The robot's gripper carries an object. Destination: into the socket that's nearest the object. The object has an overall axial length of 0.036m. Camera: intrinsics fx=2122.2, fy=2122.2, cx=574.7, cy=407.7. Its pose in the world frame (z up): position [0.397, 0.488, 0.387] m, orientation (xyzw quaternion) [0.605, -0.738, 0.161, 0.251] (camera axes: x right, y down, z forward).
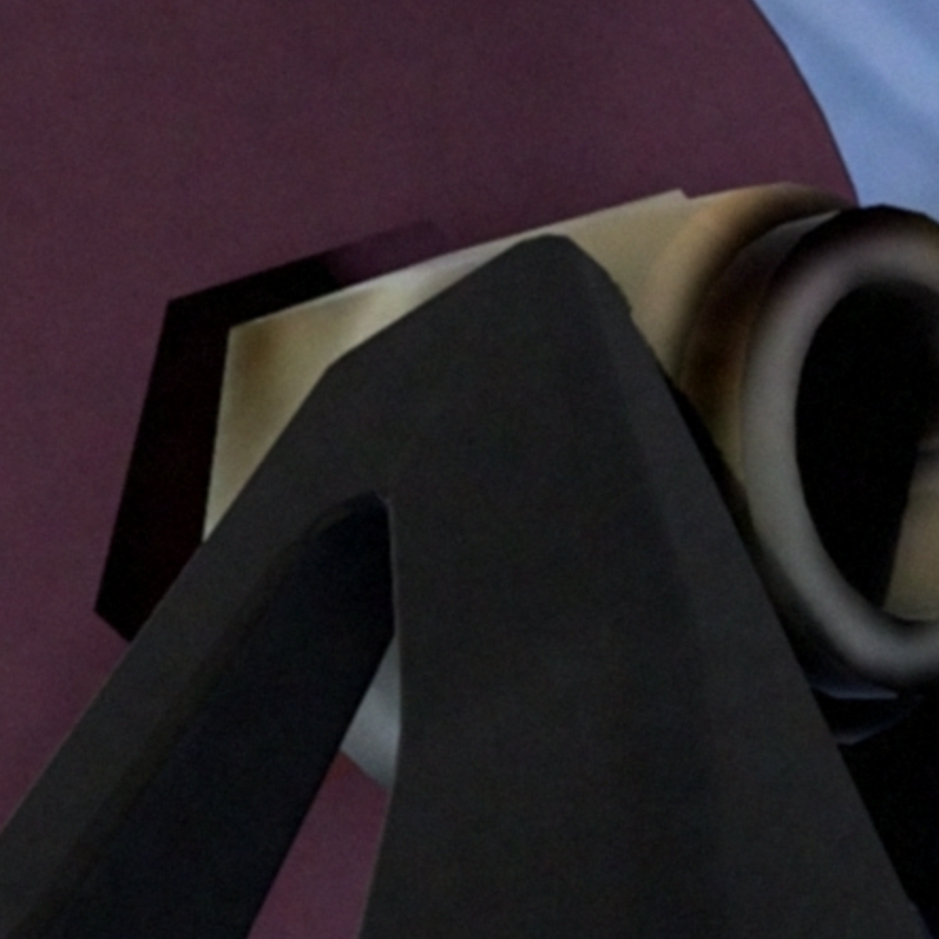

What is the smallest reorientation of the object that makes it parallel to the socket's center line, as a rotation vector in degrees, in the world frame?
[-9, -9, 0]
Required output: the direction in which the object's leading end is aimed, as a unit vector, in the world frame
[-0.15, 0.16, -0.98]
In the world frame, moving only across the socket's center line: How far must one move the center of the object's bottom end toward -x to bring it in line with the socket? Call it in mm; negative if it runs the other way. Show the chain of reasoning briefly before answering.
Move toward the bottom of the picture ≈ 0.0 mm, along [-0.91, 0.42, 0.00]
Move further from the camera ≈ 0.2 mm, along [-0.42, -0.91, 0.00]
x: 0.0 × -0.91 + 0.2 × -0.42 = -0.1 mm
Answer: 0.1
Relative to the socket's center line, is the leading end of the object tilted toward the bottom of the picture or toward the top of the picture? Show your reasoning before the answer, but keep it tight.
Leading end at [414, 515]
30 mm back along its center line: [817, 460]
If it were straight, that would be at [760, 589]
The difference has a component of 139.6 px toward the top of the picture
At about 22.66 px/mm, that's 139.6 / 22.66 = 6.2 mm
Its tail end leans asin(6.2 / 30) = 12° that way, so its leading end points toward the bottom of the picture
Answer: Down
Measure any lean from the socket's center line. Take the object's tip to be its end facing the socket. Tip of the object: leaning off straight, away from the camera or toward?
Toward
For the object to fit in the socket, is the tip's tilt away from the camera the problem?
No
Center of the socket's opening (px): [364, 504]
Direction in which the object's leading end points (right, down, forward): [-0.66, 0.12, 0.74]
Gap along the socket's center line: 6.0 mm
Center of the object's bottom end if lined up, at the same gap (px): [417, 515]
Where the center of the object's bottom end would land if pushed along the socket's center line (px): [361, 504]
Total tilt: 13 degrees
